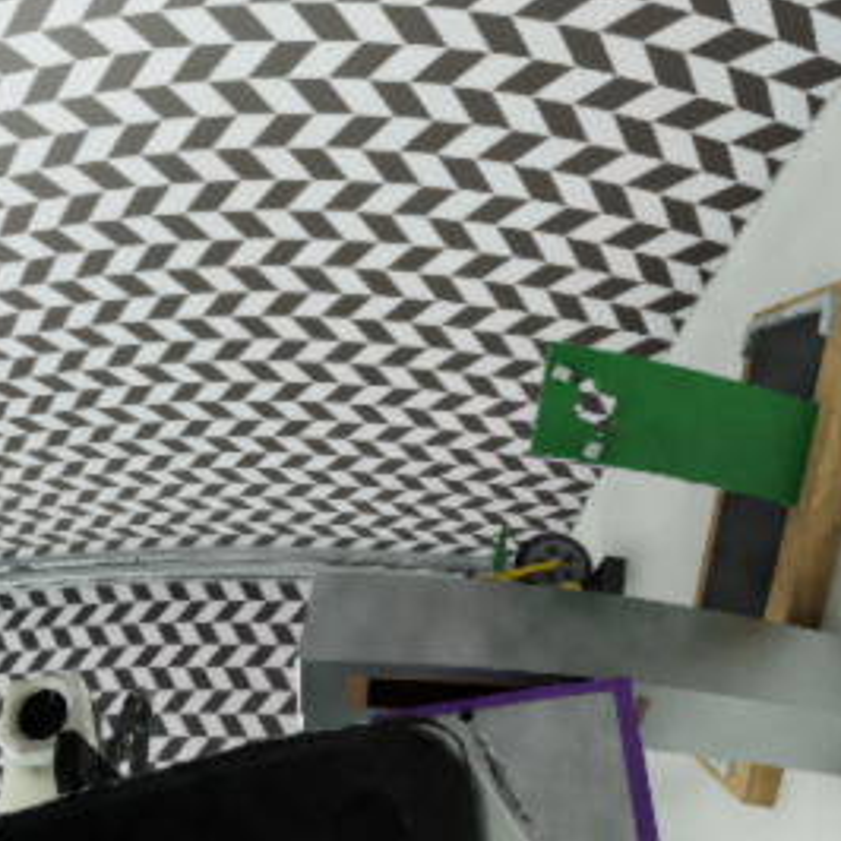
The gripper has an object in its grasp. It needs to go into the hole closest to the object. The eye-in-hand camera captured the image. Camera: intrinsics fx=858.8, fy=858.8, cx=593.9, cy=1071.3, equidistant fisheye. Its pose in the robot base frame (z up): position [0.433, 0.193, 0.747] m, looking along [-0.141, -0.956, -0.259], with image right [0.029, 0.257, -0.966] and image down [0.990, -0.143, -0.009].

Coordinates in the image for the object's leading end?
(499, 704)
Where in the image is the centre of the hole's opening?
(499, 699)
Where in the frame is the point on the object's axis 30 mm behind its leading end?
(505, 791)
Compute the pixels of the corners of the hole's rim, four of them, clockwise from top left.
(367, 677), (632, 697), (622, 725), (365, 707)
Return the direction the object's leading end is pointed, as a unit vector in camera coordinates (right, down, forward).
[-0.11, -0.95, 0.30]
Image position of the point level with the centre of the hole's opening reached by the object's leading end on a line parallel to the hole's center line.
(499, 693)
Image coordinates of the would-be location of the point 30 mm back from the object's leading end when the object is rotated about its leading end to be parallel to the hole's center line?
(503, 785)
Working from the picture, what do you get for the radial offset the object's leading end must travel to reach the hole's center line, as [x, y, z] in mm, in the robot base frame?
[0.6, -2.1, -0.4]
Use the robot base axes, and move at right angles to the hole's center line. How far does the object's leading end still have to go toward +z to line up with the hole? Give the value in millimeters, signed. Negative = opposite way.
-0.4
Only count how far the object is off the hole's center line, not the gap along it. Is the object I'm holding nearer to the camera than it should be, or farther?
It's nearer than it should be.
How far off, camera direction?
2.2 mm too close to the camera.
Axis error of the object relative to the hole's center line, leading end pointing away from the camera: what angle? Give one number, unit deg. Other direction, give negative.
-5
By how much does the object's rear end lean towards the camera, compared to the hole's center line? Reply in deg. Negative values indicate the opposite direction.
-5
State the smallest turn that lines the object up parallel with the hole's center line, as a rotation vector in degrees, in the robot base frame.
[0, -2, 5]
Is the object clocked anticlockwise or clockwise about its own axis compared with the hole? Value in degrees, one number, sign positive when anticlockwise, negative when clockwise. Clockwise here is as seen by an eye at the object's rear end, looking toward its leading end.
18
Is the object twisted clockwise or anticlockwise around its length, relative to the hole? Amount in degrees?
Anticlockwise, 18 degrees
